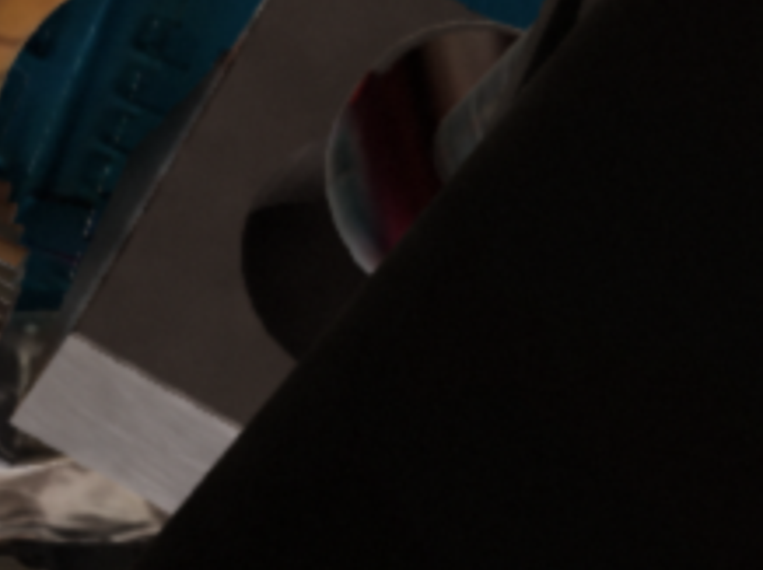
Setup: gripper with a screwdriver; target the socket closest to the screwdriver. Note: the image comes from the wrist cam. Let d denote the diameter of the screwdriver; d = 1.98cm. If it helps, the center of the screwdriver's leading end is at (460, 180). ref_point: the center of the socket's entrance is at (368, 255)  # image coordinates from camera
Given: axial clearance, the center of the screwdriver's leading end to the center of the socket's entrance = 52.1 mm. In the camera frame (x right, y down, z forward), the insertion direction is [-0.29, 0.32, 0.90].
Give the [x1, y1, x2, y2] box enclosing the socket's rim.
[241, 130, 492, 384]

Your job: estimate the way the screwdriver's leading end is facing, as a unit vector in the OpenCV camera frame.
[-0.29, 0.34, 0.89]

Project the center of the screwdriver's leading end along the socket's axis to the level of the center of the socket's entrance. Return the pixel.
(313, 310)

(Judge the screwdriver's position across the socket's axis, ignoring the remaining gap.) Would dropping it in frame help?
No

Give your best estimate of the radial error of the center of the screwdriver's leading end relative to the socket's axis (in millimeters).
7.2 mm
